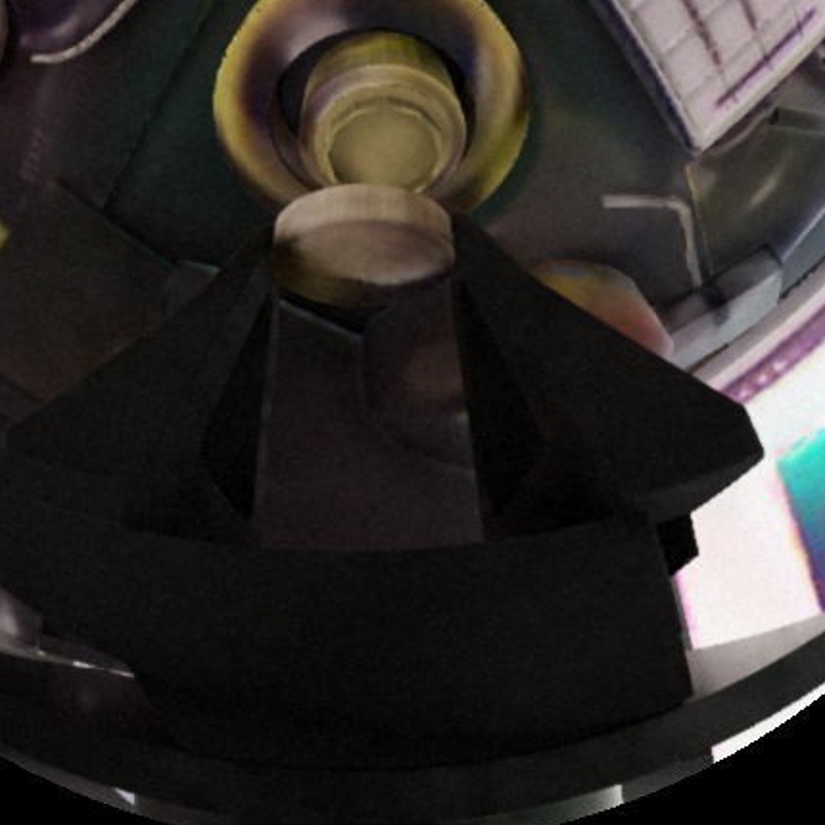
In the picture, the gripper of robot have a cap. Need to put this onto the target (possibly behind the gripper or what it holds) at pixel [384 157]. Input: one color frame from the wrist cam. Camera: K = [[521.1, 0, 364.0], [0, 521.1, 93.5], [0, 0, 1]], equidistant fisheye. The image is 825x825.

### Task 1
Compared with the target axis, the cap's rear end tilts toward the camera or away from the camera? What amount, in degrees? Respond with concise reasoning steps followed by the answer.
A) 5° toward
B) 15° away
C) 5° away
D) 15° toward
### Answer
Leading end at (362, 237)
10 mm back along its center line: (363, 276)
If it were straight, that would be at (363, 269)
The difference has a component of 8.3 px away from the camera
At about 3.16 px/mm, that's 8.3 / 3.16 = 2.6 mm
Its rear end leans asin(2.6 / 10) = 15° that way, so its leading end points toward the camera
Final answer: B

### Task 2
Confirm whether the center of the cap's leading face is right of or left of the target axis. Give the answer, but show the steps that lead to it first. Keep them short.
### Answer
Leading end at (362, 237), target at (384, 157)
Gap along the axis ≈ 34.8 mm
Pushed straight on, it lands at (361, 152)
Its miss has a component of 22.8 px left
Scale that way ≈ 3.56 px/mm
Offset = 22.8 / 3.56 = 6.4 mm
Final answer: left

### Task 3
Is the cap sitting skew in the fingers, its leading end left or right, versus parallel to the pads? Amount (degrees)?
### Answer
0°

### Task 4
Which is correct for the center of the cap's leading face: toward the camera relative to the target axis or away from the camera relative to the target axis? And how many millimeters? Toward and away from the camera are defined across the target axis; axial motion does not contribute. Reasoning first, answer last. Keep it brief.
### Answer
Leading end at (362, 237), target at (384, 157)
Gap along the axis ≈ 34.8 mm
Pushed straight on, it lands at (361, 152)
Its miss has a component of 6.4 px toward the camera
Scale that way ≈ 2.94 px/mm
Offset = 6.4 / 2.94 = 2.2 mm
Final answer: toward, 2.2 mm
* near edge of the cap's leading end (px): (357, 183)
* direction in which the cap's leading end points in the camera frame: [-0.02, -0.68, 0.74]
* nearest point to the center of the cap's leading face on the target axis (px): (391, 242)
